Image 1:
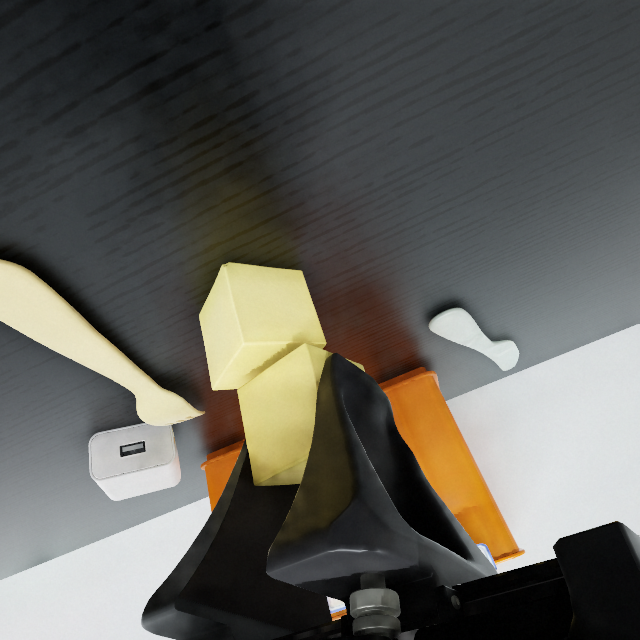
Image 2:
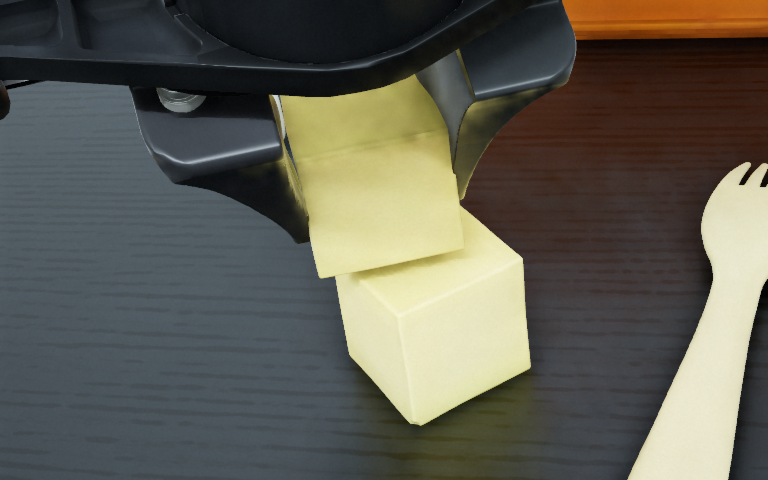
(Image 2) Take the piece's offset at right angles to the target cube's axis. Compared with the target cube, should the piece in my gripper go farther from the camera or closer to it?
It should go closer to the camera.
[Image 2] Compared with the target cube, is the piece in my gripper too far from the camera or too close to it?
It's too far from the camera.
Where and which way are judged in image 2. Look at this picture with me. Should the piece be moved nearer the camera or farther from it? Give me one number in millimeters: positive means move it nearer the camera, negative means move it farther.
+5.7 mm
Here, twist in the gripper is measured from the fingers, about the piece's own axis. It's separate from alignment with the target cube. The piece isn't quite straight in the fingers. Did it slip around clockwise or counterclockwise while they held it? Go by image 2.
It slipped around clockwise, 2.5 degrees.
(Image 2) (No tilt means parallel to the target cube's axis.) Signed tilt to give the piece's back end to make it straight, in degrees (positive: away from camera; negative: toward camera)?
+4.6°
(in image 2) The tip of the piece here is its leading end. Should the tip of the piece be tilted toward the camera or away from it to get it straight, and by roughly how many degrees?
Toward the camera, 4.6°
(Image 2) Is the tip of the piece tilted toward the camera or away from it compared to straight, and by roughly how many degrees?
Away from the camera, 4.6°
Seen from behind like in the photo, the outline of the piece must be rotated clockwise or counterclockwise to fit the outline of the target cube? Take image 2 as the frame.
counterclockwise
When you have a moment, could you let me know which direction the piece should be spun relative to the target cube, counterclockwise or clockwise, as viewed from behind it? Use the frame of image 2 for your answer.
Counterclockwise
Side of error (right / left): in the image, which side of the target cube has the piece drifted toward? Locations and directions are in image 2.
Left
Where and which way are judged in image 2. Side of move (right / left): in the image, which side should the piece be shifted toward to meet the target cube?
Right
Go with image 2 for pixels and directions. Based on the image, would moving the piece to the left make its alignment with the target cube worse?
Yes
